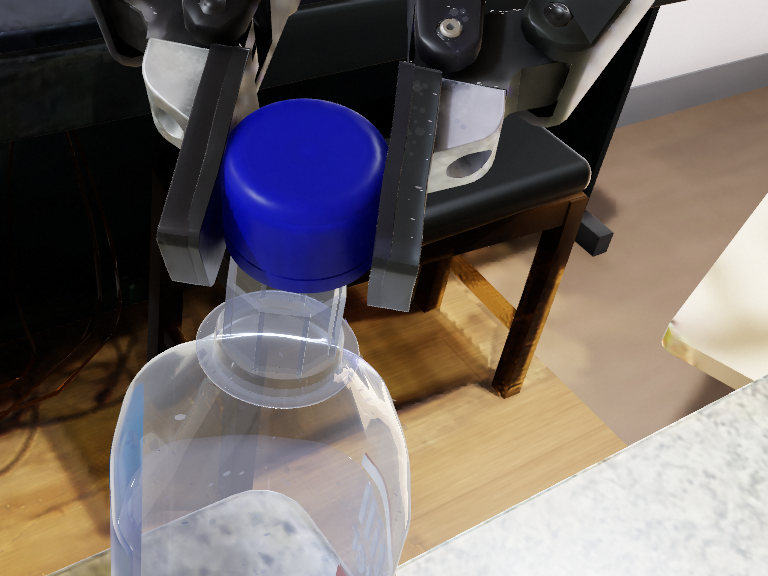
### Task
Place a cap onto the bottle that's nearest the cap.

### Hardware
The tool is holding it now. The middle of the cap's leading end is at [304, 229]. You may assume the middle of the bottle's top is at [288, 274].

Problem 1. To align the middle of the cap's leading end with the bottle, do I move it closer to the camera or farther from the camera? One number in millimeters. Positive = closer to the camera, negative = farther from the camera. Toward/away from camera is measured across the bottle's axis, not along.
-0.5

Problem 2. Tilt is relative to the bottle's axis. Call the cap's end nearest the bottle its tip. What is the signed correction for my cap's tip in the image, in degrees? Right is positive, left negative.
-4°

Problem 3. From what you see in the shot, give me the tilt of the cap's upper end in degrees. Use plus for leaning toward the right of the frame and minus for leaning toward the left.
-4°

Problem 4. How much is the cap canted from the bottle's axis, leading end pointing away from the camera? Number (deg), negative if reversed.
+13

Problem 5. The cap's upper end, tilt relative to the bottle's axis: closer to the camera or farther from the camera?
closer
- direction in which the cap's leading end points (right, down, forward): [-0.09, 0.59, 0.81]
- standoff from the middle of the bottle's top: 11.6 mm
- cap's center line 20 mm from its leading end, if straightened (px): [318, 136]
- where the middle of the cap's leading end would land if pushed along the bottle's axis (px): [297, 277]
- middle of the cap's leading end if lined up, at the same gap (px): [294, 225]
